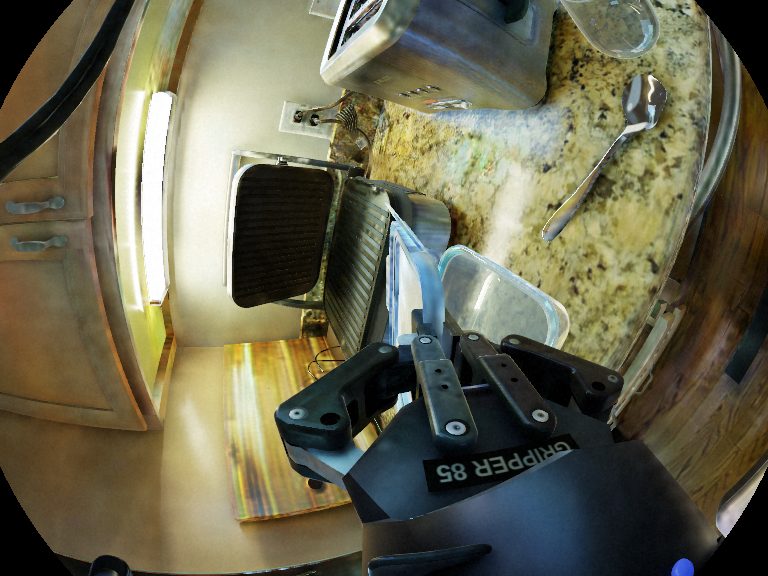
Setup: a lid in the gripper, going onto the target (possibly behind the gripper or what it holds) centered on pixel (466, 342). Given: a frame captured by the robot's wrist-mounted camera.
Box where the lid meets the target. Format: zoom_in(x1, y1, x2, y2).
zoom_in(260, 130, 630, 500)
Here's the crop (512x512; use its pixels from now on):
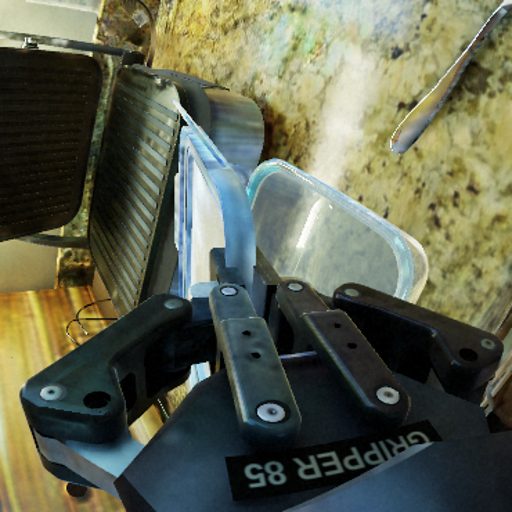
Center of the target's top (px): (286, 294)
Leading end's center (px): (210, 280)
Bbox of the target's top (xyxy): [203, 147, 428, 449]
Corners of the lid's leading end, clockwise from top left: (194, 118), (263, 210), (224, 474), (190, 306)
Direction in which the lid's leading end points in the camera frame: [1.00, -0.03, 0.07]
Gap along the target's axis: 63.6 mm
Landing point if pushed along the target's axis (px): (285, 274)
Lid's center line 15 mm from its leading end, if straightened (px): (189, 282)

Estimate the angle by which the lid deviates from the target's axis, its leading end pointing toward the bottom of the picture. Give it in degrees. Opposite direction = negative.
1.7

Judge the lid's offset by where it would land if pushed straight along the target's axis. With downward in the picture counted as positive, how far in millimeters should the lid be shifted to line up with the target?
+14.2 mm

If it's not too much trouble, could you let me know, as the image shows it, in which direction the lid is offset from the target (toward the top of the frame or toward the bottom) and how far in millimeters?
Toward the top of the frame, 14.2 mm

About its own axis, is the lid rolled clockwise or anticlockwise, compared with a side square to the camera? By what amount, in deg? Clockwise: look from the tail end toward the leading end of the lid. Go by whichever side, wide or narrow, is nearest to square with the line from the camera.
33.5° clockwise

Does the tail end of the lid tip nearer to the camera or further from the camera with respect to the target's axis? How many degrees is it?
23.4° further
